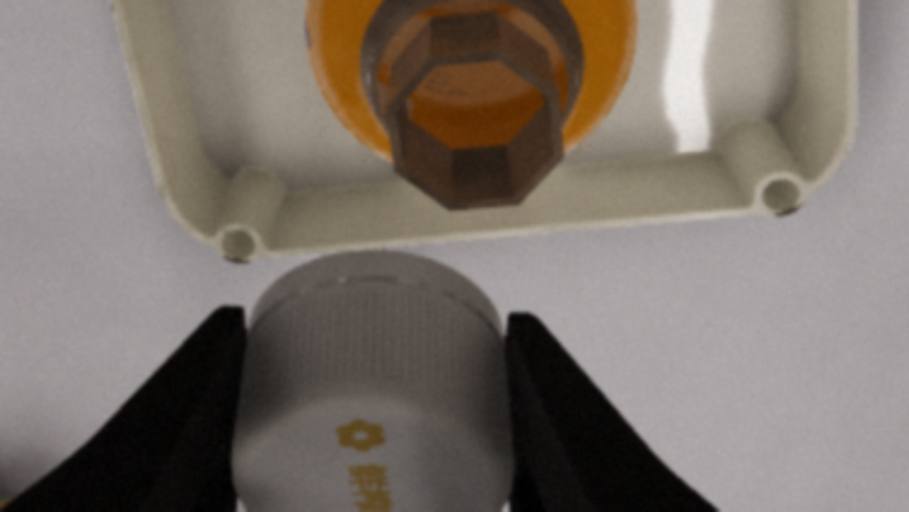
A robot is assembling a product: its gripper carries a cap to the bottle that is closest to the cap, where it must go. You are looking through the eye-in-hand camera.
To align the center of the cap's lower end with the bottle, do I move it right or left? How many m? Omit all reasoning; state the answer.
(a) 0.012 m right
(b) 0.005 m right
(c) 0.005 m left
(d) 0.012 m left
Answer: a

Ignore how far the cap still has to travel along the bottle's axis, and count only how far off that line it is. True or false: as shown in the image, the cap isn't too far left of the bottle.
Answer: False

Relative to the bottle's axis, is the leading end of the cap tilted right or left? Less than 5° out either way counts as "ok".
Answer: ok

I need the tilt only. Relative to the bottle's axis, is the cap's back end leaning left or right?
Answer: right

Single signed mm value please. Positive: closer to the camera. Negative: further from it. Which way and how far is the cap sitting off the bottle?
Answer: -16

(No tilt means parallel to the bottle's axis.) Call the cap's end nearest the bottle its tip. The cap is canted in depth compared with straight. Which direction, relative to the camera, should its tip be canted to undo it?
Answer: Away from the camera

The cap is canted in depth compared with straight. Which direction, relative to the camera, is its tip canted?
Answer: Toward the camera

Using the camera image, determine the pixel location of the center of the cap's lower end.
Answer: [375, 338]

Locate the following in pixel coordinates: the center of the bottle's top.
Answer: [474, 133]

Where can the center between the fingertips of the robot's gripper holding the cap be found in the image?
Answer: [375, 351]

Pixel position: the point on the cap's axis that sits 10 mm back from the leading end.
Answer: [373, 412]

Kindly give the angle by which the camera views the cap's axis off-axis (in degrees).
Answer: 52

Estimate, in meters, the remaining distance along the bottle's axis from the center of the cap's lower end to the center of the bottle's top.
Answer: 0.024 m

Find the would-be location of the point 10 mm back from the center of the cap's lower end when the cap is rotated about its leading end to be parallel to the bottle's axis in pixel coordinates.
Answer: [368, 398]

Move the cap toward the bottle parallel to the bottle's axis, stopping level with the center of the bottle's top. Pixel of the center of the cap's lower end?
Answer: [387, 229]

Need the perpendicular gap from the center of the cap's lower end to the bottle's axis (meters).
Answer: 0.020
